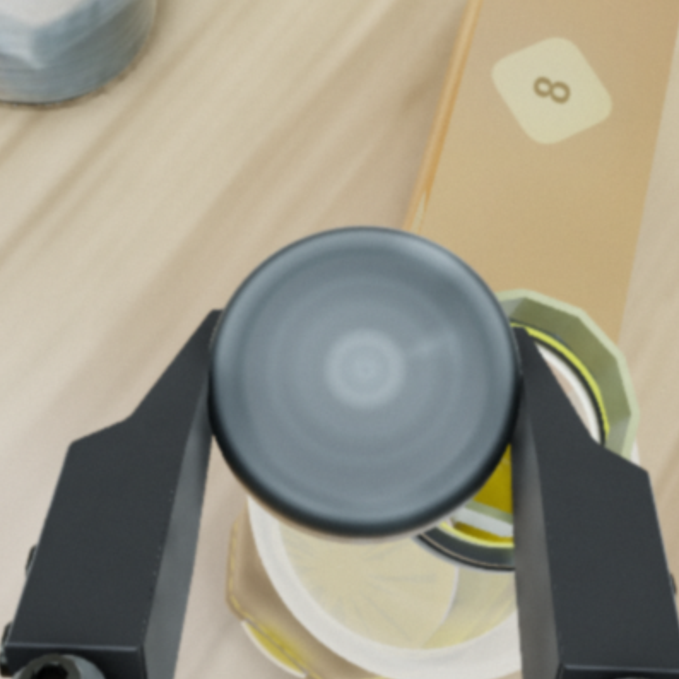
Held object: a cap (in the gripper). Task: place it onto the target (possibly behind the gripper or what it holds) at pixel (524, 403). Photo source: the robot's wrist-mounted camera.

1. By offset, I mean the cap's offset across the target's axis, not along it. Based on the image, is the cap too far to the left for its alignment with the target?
Yes
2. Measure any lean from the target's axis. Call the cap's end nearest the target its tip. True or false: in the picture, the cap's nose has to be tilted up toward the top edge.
False
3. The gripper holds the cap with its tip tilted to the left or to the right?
The tip is tilted to the right.
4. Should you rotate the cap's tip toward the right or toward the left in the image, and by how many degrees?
Toward the left, 7.5°
